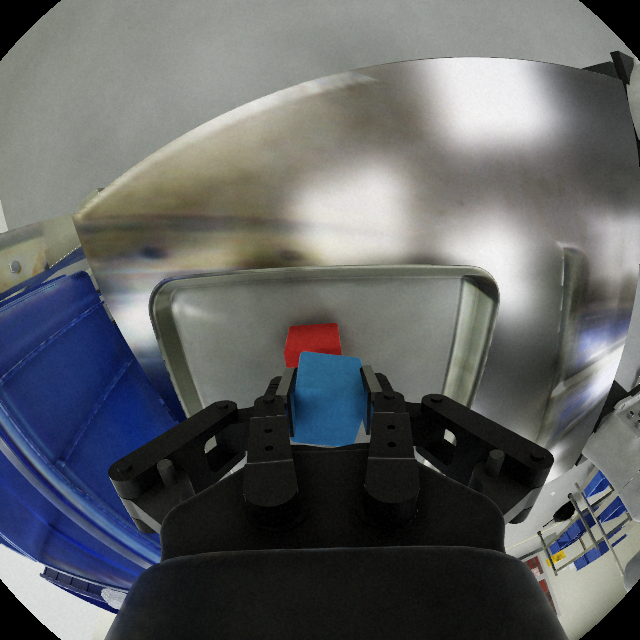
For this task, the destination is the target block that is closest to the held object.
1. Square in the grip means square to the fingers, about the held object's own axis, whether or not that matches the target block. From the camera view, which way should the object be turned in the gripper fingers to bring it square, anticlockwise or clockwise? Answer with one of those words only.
anticlockwise

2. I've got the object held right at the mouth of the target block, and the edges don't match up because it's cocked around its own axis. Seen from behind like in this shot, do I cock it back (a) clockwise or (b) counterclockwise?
b

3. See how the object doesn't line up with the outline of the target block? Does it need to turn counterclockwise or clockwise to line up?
counterclockwise

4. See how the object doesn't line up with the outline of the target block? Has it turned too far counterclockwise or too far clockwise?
clockwise

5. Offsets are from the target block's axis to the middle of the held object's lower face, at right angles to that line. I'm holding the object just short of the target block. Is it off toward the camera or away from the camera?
It's off toward the camera.

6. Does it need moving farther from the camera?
Yes.

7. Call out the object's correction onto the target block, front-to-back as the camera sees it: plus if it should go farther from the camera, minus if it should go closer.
+8.7 mm

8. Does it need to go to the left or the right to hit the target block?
left
